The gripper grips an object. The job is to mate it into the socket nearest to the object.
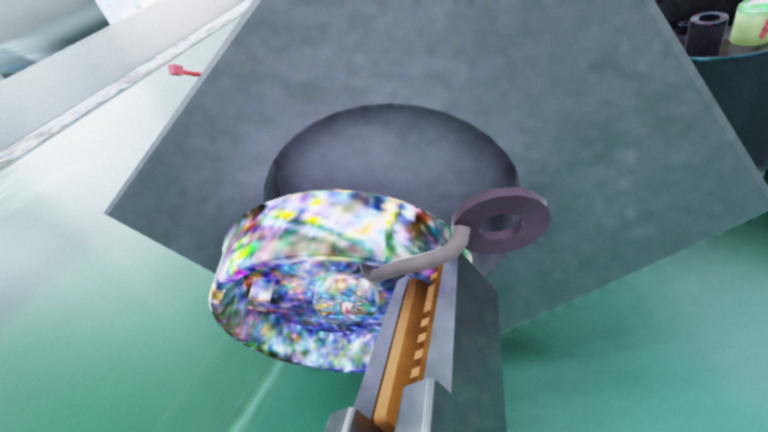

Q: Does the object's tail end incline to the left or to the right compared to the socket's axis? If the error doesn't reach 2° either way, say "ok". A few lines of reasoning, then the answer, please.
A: Leading end at (349, 266)
20 mm back along its center line: (343, 326)
If it were straight, that would be at (341, 321)
The difference has a component of 1.3 px to the right
At about 3.61 px/mm, that's 1.3 / 3.61 = 0.4 mm
Its tail end leans asin(0.4 / 20) = 1° that way, so its leading end points to the left
Answer: ok
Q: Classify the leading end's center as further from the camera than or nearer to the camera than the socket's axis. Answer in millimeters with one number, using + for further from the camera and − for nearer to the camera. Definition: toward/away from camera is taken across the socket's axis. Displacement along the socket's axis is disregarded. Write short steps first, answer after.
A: Leading end at (349, 266), socket at (392, 221)
Gap along the axis ≈ 6.4 mm
Pushed straight in, it lands at (352, 251)
Its miss has a component of 34.0 px further from the camera
Scale that way ≈ 2.3 px/mm
Offset = 34.0 / 2.3 = 14.8 mm
Answer: 14.8
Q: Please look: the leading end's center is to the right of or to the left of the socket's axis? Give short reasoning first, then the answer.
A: Leading end at (349, 266), socket at (392, 221)
Gap along the axis ≈ 6.4 mm
Pushed straight in, it lands at (352, 251)
Its miss has a component of 37.0 px to the left
Scale that way ≈ 3.24 px/mm
Offset = 37.0 / 3.24 = 11.4 mm
Answer: Left
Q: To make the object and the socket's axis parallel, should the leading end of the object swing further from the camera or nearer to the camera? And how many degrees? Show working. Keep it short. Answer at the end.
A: If it were straight, the object would be seen about 49° from end-on
It's seen about 58° from end-on
Its tail end leans 58 - 49 = 9° further from the camera, so its leading end points nearer to the camera
Answer: 9° further
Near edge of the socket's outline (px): (409, 104)
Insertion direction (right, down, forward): [0.05, -0.67, 0.74]
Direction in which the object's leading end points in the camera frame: [0.05, -0.77, 0.63]
